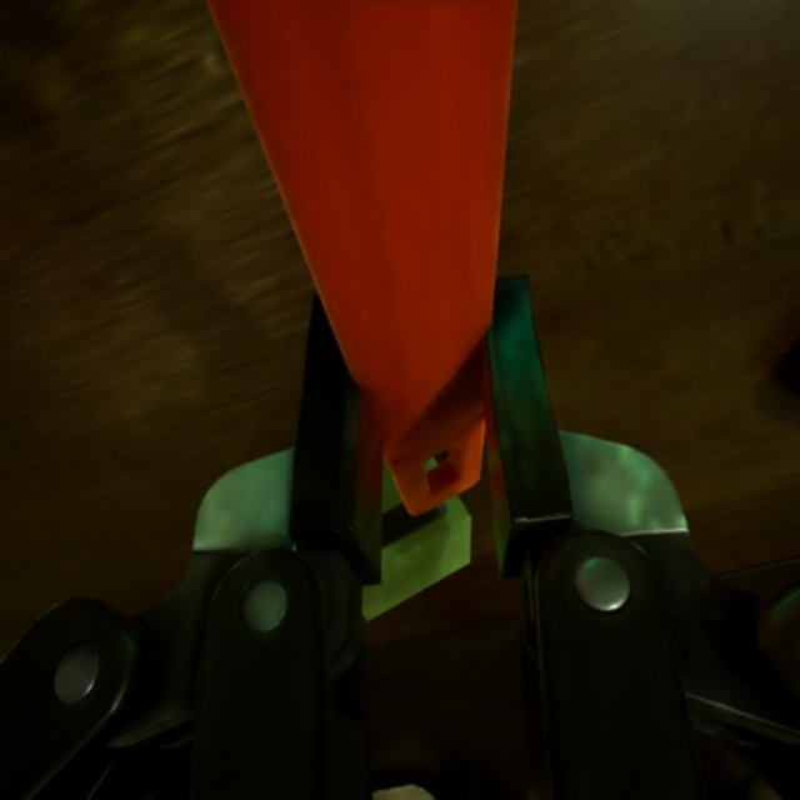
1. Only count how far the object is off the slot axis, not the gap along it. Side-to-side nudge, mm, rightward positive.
-12 mm

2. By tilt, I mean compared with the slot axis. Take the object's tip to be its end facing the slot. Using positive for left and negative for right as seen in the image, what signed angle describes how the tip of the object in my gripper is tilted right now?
-2°

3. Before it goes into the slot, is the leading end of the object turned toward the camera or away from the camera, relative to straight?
away
